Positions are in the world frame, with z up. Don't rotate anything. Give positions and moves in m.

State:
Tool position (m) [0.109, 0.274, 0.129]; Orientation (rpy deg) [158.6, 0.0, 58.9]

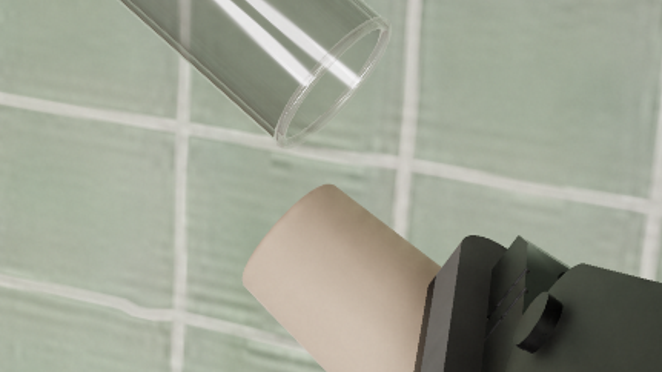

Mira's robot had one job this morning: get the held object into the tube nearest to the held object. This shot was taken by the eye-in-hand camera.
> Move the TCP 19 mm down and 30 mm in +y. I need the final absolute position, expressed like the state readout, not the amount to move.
[0.109, 0.304, 0.110]
